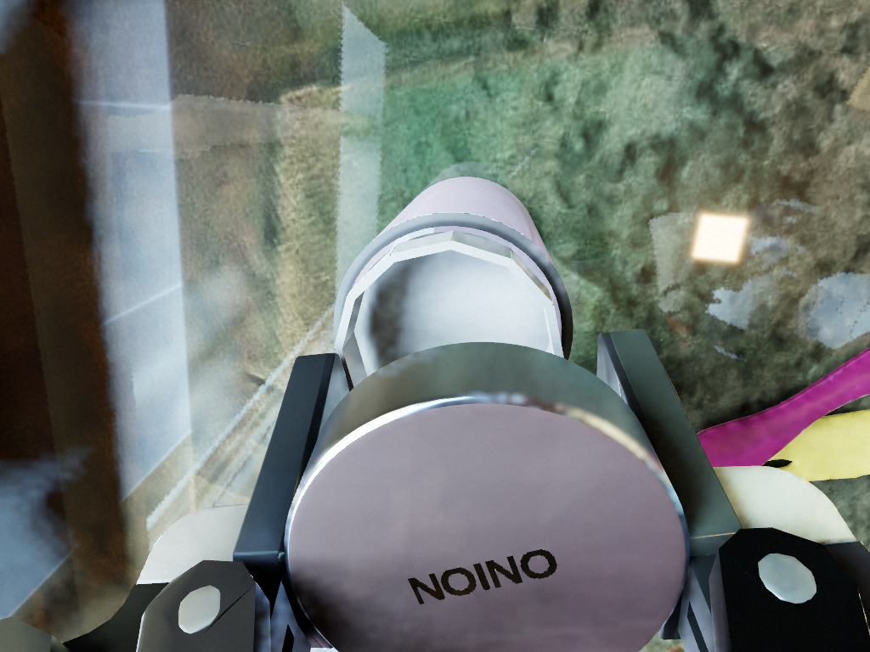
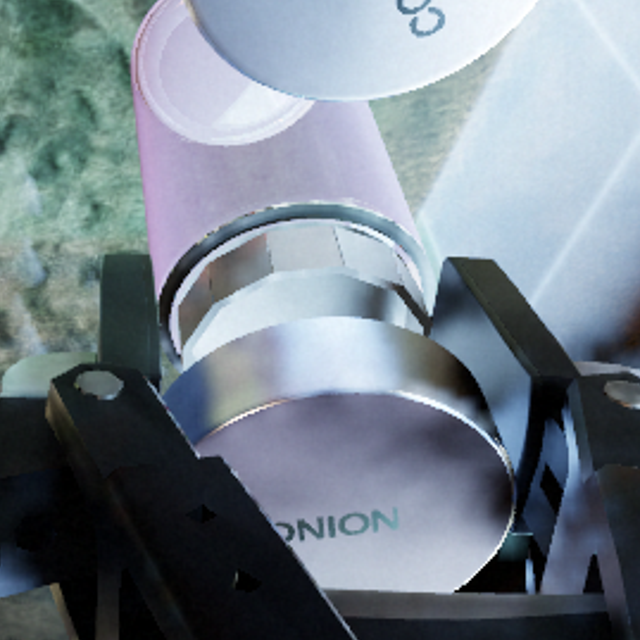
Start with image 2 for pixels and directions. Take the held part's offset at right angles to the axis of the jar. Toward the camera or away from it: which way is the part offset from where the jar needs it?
Toward
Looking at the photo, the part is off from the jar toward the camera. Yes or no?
Yes
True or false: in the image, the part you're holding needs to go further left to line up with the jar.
False
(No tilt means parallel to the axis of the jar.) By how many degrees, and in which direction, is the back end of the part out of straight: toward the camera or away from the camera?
5°, toward the camera
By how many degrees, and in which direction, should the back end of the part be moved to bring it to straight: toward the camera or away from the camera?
5°, away from the camera
